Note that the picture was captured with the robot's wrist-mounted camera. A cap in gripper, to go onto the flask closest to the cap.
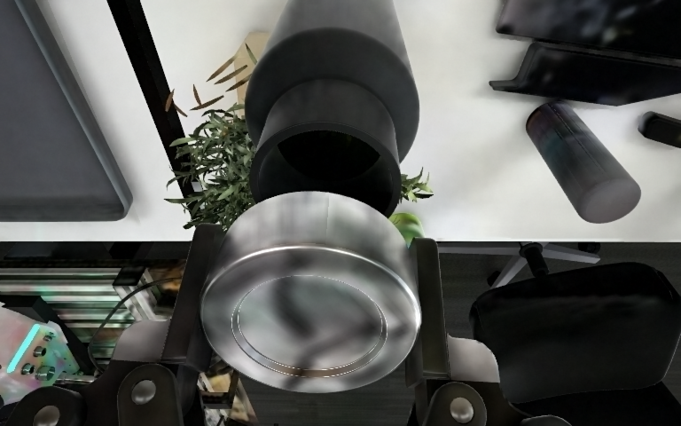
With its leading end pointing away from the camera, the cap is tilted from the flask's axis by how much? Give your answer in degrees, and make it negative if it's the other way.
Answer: 7

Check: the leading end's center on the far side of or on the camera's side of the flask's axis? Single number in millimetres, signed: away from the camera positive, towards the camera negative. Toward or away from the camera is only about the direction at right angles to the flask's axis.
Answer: 13.1
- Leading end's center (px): (315, 271)
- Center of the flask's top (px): (325, 190)
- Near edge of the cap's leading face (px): (324, 190)
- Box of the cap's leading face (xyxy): [220, 189, 411, 332]
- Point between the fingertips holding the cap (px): (319, 233)
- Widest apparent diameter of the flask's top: 154 px
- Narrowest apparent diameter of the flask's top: 121 px
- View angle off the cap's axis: 43°
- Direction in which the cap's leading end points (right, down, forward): [0.02, -0.57, 0.82]
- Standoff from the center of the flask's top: 22.9 mm
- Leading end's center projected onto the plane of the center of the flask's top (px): (321, 219)
